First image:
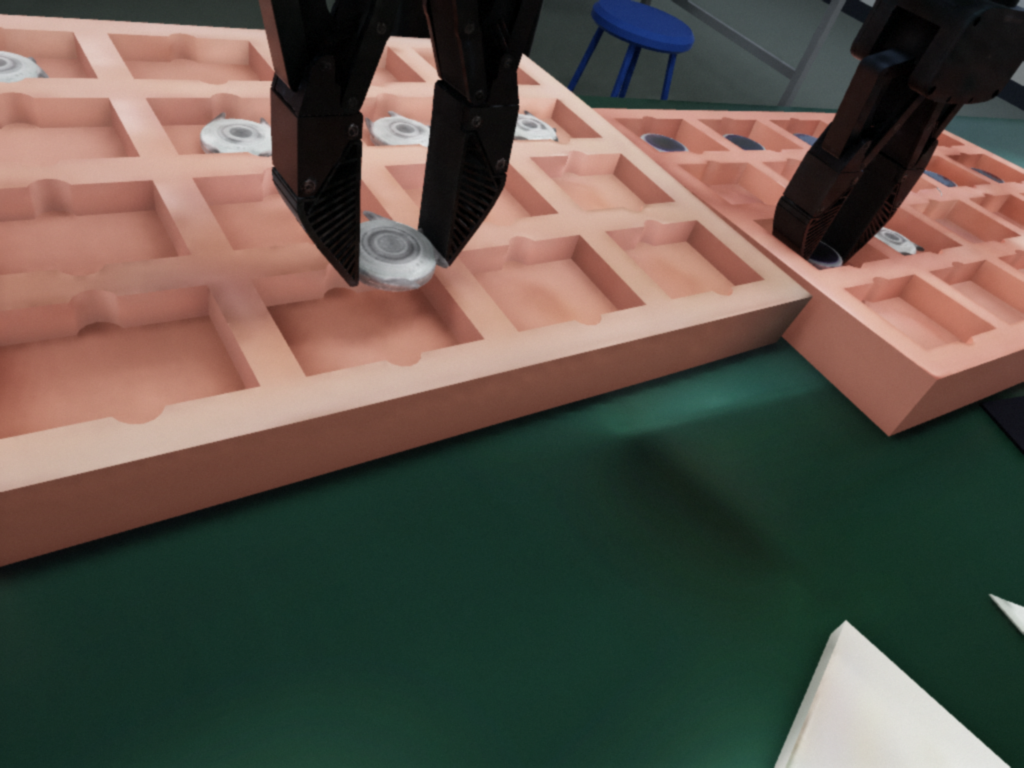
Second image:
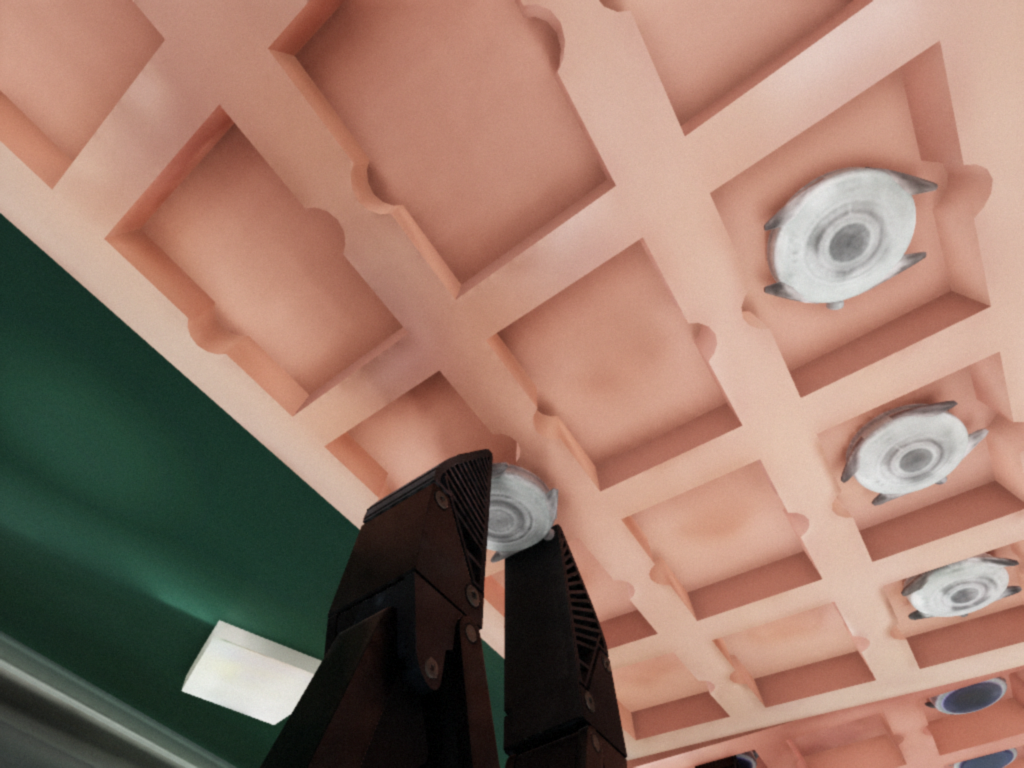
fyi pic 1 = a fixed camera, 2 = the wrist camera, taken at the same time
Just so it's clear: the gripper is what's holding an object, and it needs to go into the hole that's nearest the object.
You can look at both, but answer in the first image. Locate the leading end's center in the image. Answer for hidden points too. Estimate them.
[388, 262]

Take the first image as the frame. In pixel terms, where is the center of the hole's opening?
[369, 310]

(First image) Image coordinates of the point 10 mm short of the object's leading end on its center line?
[391, 244]

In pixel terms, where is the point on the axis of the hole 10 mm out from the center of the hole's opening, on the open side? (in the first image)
[372, 292]

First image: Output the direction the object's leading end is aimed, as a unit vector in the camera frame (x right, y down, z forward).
[-0.26, 0.65, 0.72]

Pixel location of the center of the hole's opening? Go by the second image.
[444, 478]

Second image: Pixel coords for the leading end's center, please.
[501, 500]

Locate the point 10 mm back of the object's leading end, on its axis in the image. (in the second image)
[498, 519]

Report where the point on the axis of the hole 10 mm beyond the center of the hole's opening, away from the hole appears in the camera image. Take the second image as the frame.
[440, 495]

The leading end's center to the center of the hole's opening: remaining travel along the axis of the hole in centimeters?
0.97 cm

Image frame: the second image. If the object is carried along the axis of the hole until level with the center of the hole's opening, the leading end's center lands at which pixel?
[502, 484]

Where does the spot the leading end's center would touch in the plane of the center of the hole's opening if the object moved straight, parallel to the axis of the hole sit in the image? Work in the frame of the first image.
[385, 279]

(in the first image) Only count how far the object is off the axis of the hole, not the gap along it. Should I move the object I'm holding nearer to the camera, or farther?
I should move it nearer.

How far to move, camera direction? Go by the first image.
24.0 mm toward the camera.

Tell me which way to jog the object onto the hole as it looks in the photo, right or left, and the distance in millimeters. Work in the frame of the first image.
Left, 4.7 millimeters

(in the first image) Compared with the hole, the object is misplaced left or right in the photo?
Right

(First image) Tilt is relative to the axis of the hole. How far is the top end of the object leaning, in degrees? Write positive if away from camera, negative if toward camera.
-4.4°

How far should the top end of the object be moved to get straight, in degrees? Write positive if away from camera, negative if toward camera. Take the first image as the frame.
+4.4°
